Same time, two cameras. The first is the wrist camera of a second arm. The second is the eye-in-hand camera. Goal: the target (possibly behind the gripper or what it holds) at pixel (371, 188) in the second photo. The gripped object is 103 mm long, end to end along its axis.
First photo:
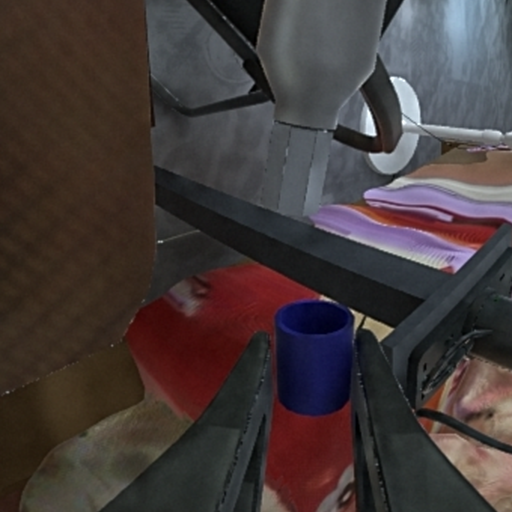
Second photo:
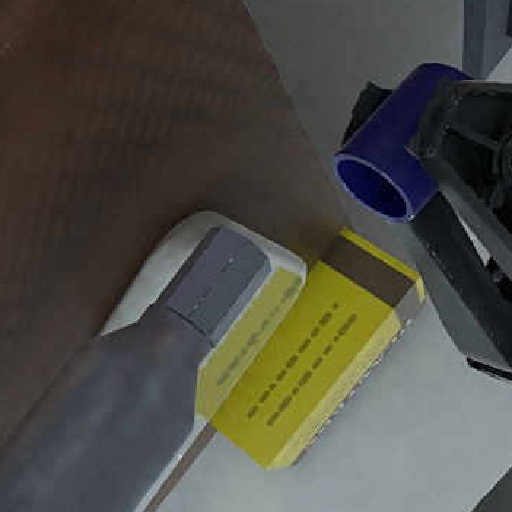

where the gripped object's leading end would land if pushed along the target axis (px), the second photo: (326, 156)
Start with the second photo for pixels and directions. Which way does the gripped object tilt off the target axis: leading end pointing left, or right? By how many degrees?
left, 6°
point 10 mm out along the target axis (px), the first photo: (315, 276)
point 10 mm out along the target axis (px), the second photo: (334, 229)
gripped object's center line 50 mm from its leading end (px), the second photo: (78, 466)
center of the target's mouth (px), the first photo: (314, 317)
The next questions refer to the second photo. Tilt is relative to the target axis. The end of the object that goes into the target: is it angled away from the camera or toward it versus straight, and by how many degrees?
Away from the camera, 7°
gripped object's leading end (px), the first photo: (289, 206)
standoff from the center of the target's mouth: 23.5 mm
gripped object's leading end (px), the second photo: (241, 249)
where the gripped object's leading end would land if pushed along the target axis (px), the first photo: (289, 300)
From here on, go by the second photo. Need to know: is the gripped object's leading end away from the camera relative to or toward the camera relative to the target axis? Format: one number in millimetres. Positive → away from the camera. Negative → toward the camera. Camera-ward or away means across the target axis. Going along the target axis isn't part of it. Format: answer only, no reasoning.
2.0
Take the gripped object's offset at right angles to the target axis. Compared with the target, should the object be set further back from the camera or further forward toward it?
Further forward
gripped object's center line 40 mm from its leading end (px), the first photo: (320, 26)
